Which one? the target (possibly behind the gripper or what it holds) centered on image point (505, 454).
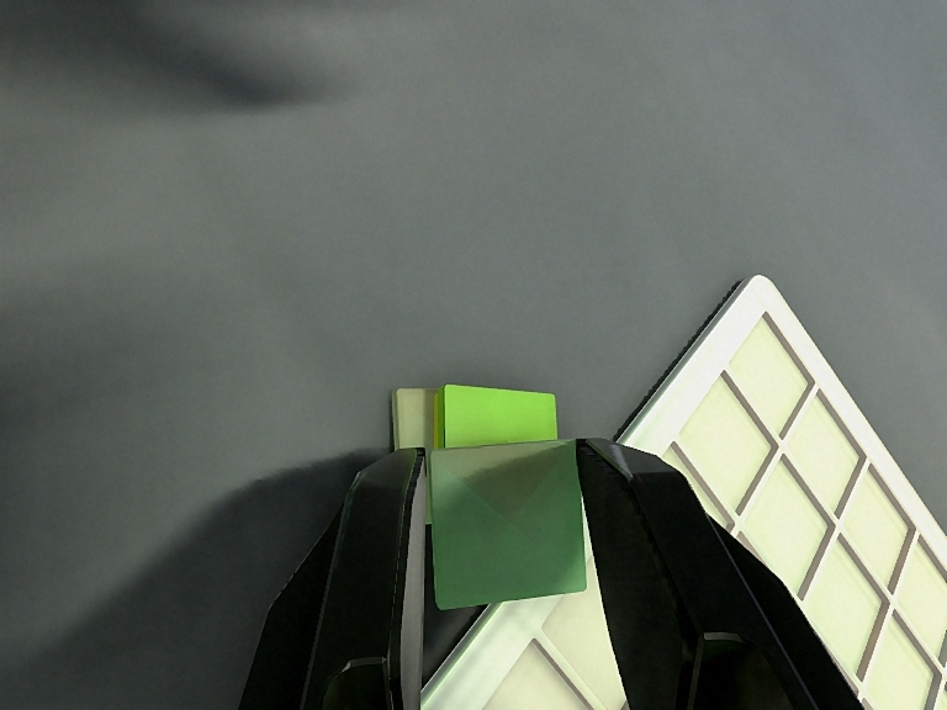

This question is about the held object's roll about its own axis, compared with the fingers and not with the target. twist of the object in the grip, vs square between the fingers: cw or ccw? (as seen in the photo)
ccw
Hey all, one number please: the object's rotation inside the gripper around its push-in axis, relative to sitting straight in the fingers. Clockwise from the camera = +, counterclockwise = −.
-3°
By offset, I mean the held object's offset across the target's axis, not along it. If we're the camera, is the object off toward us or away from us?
toward us
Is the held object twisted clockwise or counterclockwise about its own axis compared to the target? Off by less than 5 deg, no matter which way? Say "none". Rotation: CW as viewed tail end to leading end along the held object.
Counterclockwise
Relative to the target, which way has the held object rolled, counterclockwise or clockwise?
Counterclockwise
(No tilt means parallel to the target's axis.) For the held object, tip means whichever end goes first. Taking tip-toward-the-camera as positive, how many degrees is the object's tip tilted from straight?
-19 degrees
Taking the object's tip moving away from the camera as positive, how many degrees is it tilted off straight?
19°
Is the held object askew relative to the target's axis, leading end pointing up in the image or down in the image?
Up
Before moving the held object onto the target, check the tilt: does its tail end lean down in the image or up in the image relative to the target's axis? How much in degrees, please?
Down, 10 deg
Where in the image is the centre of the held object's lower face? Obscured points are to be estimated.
(505, 518)
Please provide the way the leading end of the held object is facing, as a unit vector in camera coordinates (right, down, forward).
[-0.20, 0.05, 0.98]
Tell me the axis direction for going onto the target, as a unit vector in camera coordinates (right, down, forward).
[-0.48, 0.24, 0.84]
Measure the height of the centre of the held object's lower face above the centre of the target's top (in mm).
8.8 mm
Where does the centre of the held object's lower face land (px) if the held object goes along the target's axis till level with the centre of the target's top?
(481, 519)
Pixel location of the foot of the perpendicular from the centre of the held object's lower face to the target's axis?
(529, 449)
